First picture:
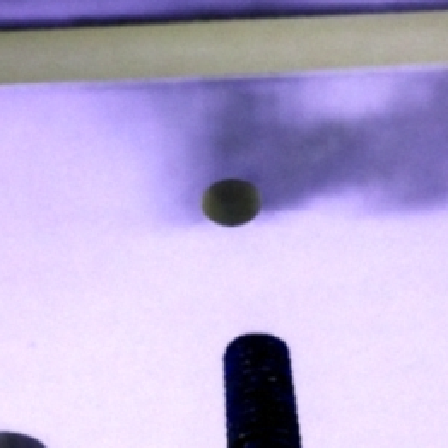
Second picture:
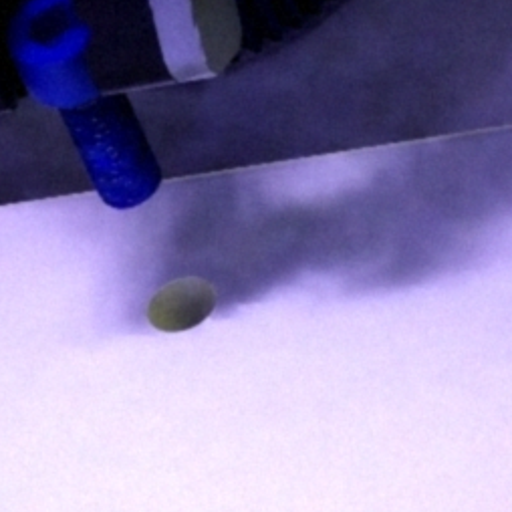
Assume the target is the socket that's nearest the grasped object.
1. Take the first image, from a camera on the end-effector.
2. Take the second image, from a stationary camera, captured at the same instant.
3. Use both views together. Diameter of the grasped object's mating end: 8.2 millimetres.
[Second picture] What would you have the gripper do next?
Shift the grasped object 0.6 mm to the left and 3.3 mm away from the viewer. Then guide it straight in.

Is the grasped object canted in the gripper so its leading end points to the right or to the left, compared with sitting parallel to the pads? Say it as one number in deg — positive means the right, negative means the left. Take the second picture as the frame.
-0.8

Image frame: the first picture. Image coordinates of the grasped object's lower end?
(256, 352)

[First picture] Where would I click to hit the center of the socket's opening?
(231, 203)

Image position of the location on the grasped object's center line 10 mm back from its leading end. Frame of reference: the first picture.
(261, 425)

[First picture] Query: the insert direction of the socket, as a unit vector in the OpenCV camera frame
[-0.02, -0.48, 0.88]

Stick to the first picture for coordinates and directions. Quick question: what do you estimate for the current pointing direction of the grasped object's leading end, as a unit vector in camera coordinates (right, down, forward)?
[0.00, -0.48, 0.88]

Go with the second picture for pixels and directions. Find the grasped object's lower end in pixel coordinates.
(130, 184)

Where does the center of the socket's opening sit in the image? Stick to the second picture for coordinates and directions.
(181, 303)

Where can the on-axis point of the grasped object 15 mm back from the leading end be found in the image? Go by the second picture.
(90, 101)

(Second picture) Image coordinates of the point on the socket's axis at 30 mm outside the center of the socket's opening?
(105, 141)

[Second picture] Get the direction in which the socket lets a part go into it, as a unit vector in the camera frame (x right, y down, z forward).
[0.32, 0.64, 0.70]

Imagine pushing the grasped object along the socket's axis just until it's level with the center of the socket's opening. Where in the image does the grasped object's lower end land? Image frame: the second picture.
(193, 318)

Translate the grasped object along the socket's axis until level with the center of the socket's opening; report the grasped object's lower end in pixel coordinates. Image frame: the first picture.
(244, 217)

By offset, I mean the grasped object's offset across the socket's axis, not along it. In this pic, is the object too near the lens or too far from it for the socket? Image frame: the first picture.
Too far

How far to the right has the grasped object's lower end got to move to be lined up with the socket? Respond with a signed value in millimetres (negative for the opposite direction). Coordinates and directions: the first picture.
-1.7

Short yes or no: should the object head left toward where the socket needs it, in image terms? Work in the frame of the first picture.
Yes
